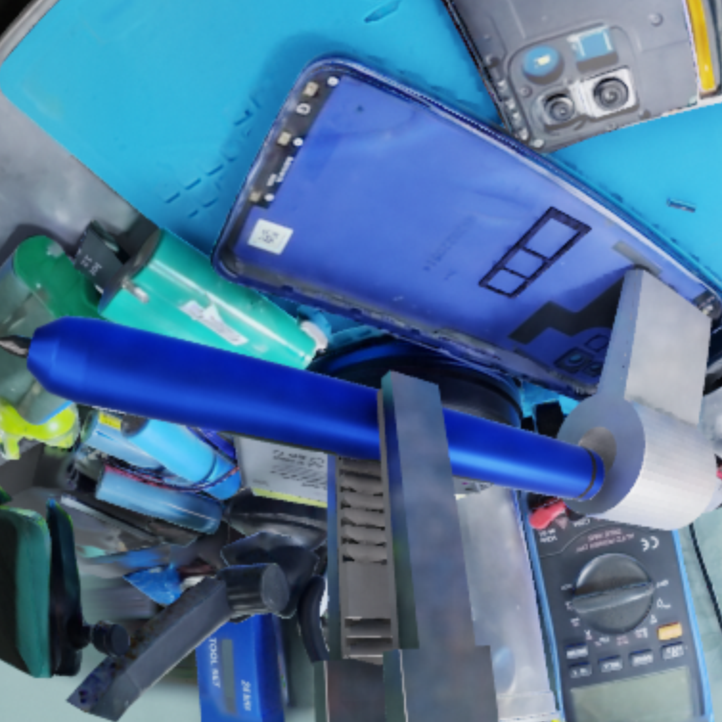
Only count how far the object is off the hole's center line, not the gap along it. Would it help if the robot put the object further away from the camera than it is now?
Yes
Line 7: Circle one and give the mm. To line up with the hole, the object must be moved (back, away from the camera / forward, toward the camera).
Back, away from the camera, 2 mm
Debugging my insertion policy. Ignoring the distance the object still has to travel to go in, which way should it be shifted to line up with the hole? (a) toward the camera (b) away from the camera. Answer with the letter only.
b
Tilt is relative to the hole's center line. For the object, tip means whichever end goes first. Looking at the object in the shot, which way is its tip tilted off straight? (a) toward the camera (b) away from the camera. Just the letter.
b
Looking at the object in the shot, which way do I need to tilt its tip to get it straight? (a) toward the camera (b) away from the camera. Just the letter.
a
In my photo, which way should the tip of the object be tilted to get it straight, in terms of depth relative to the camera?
Toward the camera
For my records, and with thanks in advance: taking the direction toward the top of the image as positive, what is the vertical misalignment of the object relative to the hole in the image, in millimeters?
-7 mm
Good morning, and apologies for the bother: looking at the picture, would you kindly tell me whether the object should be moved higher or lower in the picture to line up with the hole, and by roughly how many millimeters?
Higher, by 7 mm
